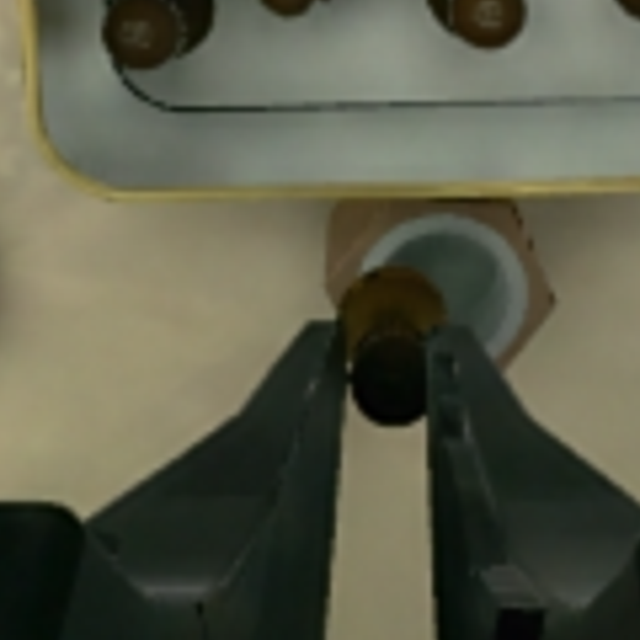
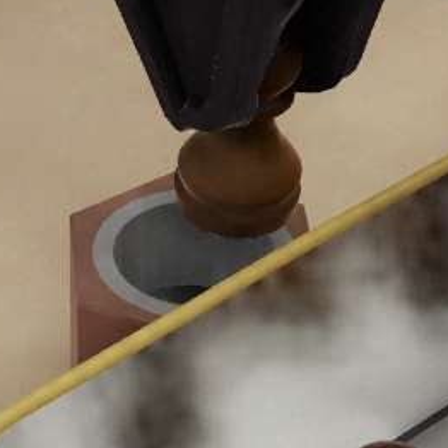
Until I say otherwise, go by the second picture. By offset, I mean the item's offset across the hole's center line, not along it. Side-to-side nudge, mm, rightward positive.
-4.9 mm
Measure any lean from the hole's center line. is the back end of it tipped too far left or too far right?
right
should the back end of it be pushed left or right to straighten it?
left
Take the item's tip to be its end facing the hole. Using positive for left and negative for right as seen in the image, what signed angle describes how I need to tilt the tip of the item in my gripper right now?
-3°
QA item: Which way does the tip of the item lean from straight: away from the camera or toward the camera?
The tip leans 2° away from the camera.
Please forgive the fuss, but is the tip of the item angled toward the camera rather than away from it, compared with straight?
No
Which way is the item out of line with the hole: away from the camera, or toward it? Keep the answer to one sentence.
It is out of line away from the camera.
